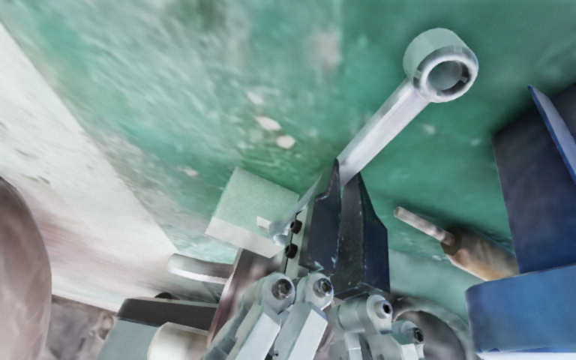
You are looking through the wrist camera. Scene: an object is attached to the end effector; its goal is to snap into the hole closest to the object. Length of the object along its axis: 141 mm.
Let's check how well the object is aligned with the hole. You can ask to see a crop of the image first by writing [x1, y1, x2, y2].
[210, 200, 310, 300]
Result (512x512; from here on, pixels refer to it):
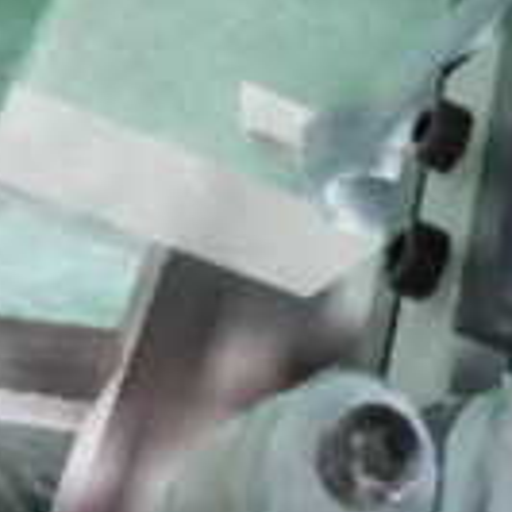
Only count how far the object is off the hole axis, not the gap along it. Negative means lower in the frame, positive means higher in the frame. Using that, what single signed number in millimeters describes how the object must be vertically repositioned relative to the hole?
+14.8 mm
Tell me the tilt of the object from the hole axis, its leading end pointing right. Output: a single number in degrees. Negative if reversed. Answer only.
-4
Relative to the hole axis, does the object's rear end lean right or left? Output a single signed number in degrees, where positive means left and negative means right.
-4
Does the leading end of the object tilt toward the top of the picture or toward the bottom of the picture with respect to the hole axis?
Down
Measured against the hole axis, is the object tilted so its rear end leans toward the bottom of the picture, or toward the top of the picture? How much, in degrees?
Up, 10°
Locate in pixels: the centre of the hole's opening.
(303, 136)
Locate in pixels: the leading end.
(342, 212)
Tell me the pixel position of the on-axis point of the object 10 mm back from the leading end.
(378, 175)
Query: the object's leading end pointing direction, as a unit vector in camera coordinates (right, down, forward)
[-0.46, 0.60, 0.65]
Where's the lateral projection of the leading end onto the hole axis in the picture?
(338, 102)
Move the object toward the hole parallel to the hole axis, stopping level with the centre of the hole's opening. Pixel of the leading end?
(305, 241)
